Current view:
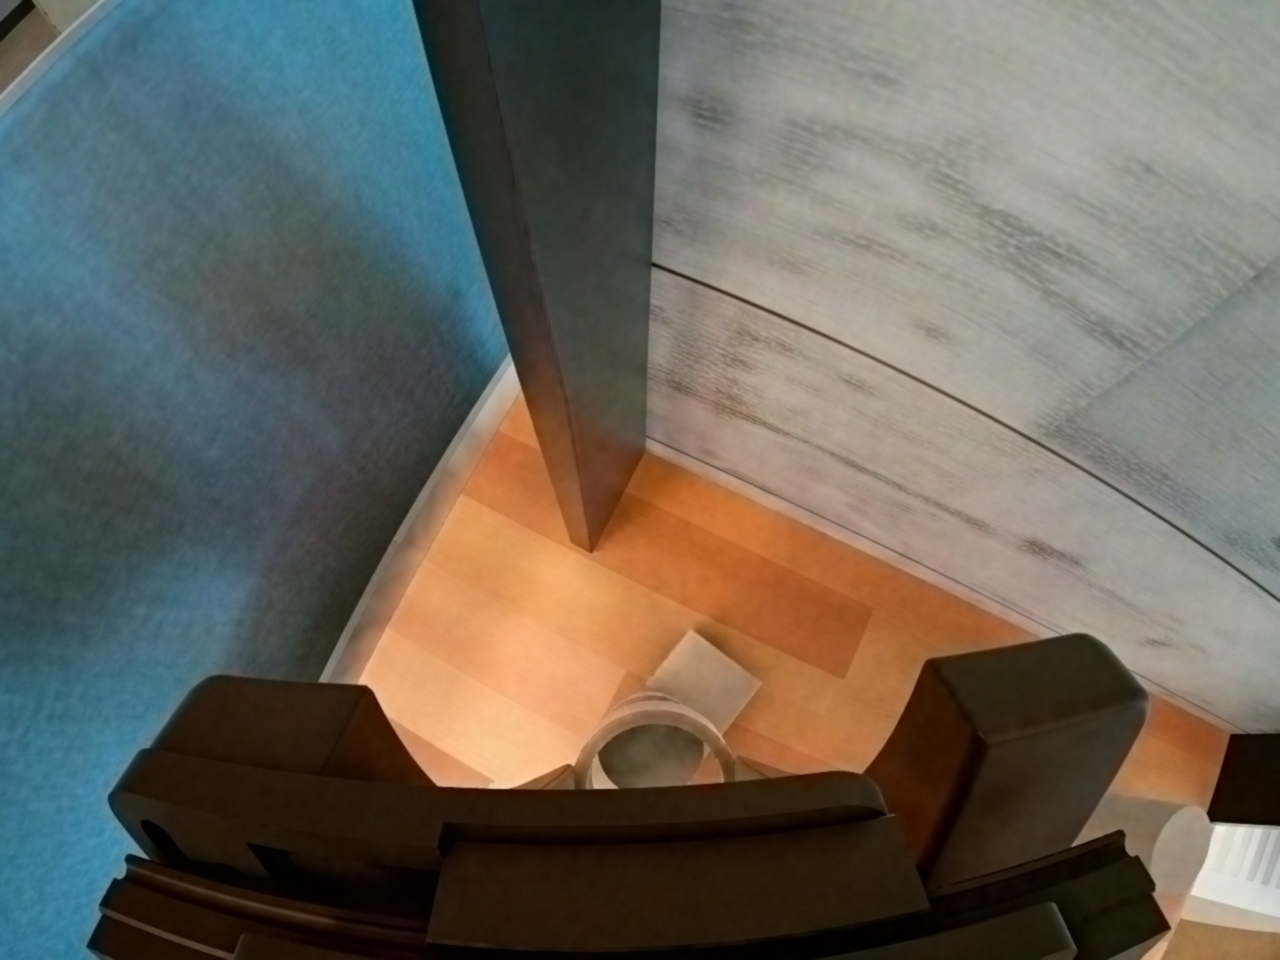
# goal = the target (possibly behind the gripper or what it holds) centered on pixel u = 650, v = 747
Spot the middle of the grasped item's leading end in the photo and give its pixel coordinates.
(654, 773)

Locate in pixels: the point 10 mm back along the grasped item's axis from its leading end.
(655, 783)

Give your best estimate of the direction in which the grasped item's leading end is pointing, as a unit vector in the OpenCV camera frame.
[0.01, 0.20, 0.98]

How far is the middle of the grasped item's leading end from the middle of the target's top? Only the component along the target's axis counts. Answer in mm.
Unclear from nearly end-on: roughly 0 to 15 mm. A look from the side would help.

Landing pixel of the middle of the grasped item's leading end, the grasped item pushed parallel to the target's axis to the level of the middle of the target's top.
(654, 771)

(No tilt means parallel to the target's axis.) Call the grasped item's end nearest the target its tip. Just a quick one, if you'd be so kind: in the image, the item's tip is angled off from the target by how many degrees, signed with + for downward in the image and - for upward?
-6°

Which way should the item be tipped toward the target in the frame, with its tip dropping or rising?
dropping

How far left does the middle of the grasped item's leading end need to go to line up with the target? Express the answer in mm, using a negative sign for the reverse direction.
0.9

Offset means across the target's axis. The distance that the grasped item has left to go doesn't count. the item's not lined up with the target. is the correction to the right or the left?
to the left

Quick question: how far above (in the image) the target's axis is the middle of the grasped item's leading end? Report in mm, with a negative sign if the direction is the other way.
-6.7

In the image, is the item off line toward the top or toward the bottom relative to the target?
Toward the bottom
